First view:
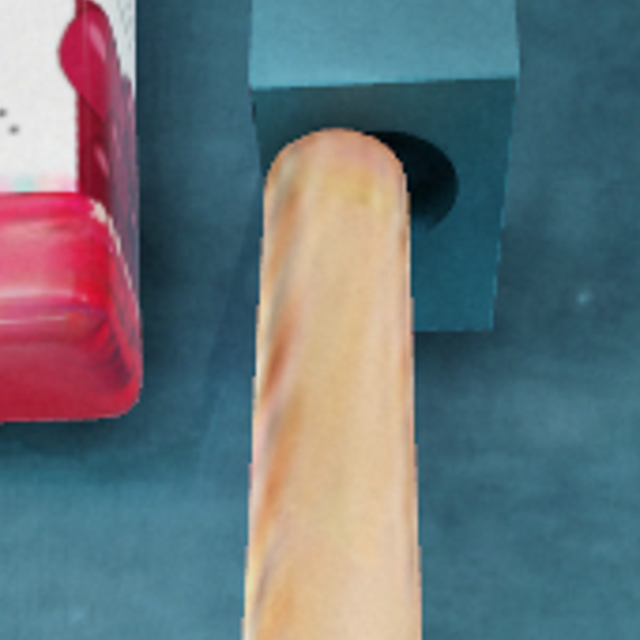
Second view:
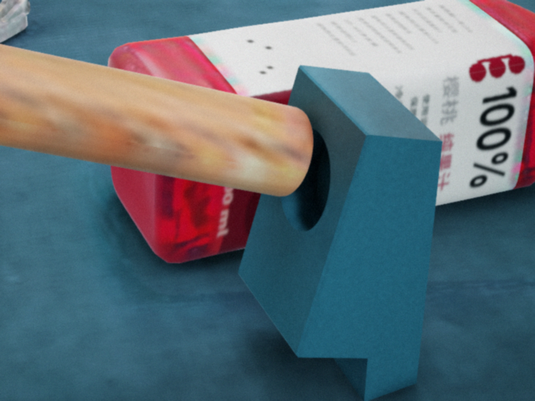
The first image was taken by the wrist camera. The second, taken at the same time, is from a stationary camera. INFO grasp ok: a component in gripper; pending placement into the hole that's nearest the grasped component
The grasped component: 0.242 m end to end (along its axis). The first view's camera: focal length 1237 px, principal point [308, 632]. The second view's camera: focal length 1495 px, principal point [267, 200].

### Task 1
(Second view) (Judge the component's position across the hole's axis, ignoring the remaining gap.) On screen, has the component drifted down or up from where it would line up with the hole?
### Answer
Up

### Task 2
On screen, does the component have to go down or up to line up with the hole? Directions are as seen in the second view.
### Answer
Down

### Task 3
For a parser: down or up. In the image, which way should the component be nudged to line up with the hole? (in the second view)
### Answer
down

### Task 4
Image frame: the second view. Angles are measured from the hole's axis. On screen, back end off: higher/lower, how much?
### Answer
Higher, 6°

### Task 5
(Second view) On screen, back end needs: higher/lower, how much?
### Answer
Lower, 6°

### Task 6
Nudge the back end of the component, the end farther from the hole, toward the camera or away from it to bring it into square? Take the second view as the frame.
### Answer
Away from it

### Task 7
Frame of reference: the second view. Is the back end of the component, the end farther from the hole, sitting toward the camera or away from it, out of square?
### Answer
Toward the camera

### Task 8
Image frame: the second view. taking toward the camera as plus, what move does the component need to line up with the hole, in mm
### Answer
+5.4 mm

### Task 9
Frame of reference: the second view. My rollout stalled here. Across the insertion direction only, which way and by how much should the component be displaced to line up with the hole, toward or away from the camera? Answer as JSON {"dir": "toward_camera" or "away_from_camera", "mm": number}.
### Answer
{"dir": "toward_camera", "mm": 5.4}
